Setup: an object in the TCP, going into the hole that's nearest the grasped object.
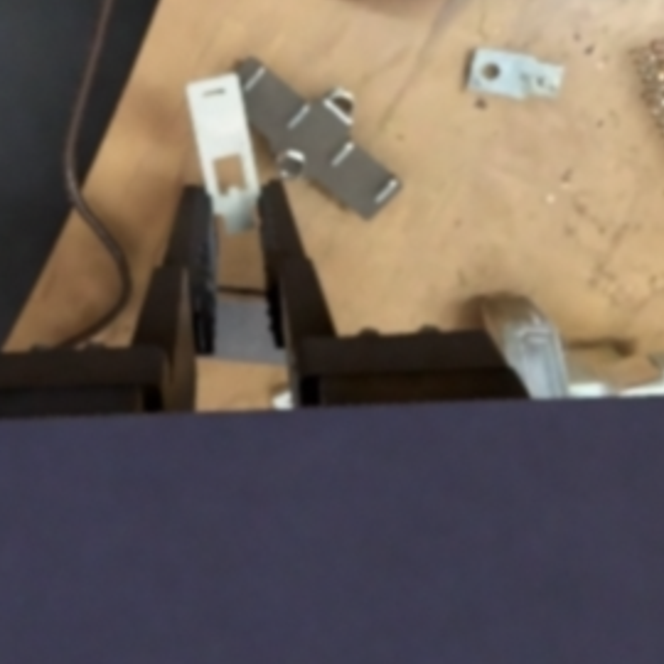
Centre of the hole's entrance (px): (239, 290)
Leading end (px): (240, 230)
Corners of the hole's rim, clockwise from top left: (213, 284), (266, 289), (266, 297), (212, 292)
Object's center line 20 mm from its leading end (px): (225, 154)
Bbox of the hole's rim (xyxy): [212, 284, 266, 297]
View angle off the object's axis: 62 degrees
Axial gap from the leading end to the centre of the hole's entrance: 1.27 cm
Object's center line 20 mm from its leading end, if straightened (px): (245, 153)
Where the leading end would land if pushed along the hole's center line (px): (237, 277)
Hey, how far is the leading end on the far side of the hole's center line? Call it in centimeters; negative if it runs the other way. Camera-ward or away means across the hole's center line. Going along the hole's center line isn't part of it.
0.55
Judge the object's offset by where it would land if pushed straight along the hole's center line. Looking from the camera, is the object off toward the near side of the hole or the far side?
Far side
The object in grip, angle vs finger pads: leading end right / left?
Right
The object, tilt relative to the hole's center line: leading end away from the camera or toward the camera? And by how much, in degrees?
2 degrees away
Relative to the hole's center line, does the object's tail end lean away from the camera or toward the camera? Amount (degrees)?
2 degrees toward
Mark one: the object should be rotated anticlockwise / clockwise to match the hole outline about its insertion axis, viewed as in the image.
clockwise
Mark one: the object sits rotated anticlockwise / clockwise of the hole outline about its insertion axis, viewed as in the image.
anticlockwise
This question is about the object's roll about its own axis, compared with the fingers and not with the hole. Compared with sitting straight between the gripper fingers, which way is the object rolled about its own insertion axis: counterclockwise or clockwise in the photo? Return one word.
counterclockwise
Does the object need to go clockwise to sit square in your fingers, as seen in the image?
Yes
